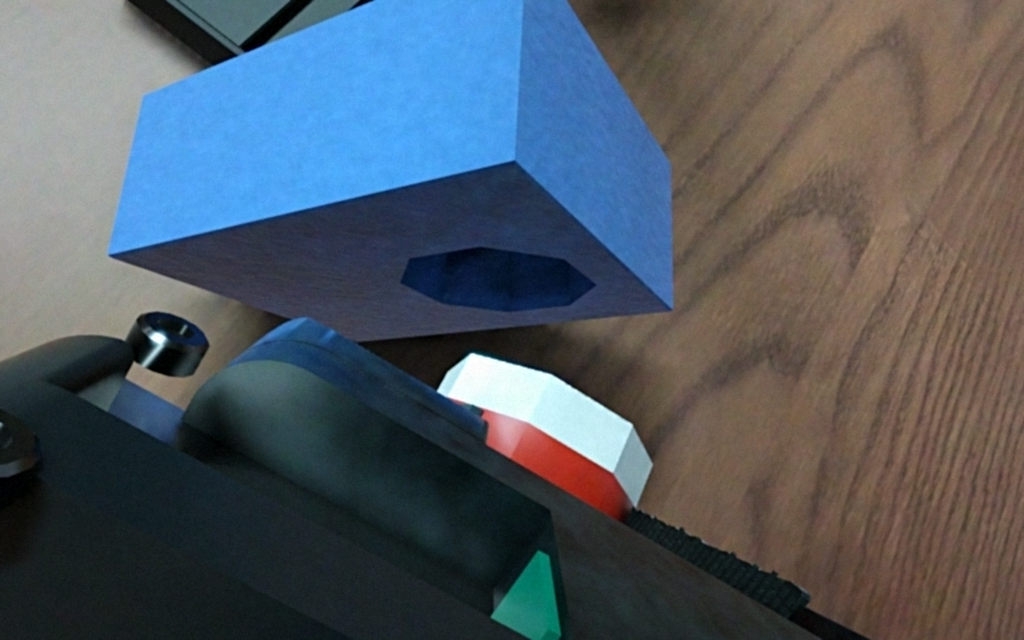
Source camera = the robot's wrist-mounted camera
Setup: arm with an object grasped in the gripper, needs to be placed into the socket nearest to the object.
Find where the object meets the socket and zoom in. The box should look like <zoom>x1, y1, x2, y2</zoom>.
<zoom>340, 50, 930, 640</zoom>
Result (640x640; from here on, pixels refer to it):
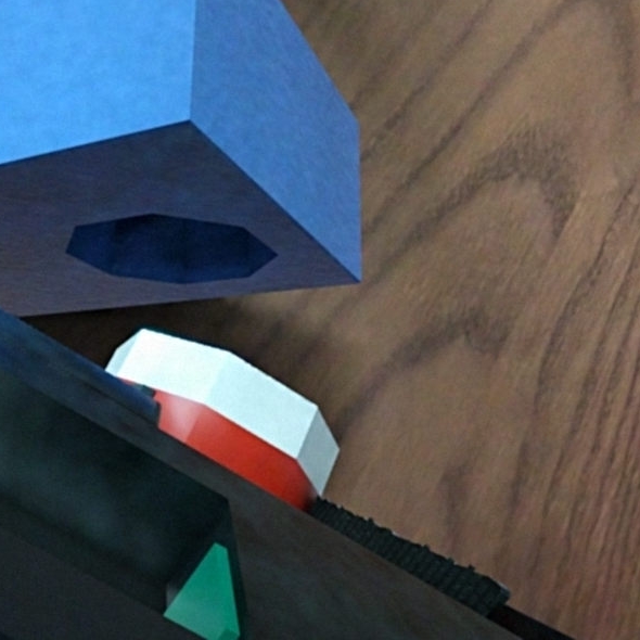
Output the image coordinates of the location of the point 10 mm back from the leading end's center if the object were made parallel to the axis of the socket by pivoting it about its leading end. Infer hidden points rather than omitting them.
(223, 453)
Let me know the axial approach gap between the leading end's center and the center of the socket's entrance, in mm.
31 mm
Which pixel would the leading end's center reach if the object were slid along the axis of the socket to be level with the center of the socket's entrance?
(230, 234)
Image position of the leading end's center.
(225, 396)
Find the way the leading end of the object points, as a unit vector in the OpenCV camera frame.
[0.43, -0.81, 0.39]
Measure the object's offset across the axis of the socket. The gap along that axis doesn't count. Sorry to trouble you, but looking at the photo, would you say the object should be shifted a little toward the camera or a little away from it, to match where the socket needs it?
away
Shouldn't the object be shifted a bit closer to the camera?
No
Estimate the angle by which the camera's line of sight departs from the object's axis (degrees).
73°
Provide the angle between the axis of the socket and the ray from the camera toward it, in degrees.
71°
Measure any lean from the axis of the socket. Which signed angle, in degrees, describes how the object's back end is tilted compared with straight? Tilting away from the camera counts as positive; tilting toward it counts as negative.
-10°
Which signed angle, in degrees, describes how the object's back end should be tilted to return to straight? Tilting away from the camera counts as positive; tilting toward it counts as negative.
+10°
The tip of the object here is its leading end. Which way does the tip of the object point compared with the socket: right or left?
Right
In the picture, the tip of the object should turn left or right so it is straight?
left
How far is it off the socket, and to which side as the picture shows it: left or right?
12 mm to the right
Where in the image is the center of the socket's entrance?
(169, 253)
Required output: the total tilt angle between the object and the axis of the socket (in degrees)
25°
